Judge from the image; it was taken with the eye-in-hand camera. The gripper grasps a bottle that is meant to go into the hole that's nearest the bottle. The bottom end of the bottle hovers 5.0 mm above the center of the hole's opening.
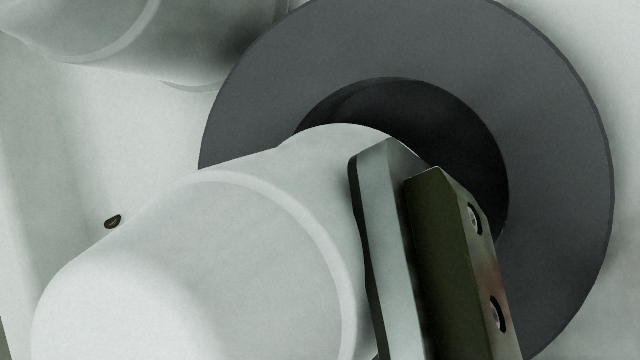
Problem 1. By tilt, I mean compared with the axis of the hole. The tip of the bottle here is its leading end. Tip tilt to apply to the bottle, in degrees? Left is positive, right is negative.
+8°

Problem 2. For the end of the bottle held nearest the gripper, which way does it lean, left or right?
left

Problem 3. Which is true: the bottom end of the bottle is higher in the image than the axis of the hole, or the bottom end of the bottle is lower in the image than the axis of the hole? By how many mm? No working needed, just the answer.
7.4 mm lower

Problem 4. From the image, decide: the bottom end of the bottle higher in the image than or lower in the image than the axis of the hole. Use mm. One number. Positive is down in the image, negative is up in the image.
7.4

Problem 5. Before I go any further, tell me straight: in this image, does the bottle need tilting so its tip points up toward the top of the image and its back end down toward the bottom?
No

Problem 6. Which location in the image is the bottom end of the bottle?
(346, 233)

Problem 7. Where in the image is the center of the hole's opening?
(388, 194)

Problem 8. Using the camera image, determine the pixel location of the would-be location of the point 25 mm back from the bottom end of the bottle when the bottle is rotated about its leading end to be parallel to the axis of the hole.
(309, 257)

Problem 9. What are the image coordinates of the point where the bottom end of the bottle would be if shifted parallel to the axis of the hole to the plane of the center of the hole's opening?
(352, 229)

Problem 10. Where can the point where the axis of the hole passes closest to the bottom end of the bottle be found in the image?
(383, 197)

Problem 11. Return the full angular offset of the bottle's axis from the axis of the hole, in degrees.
9
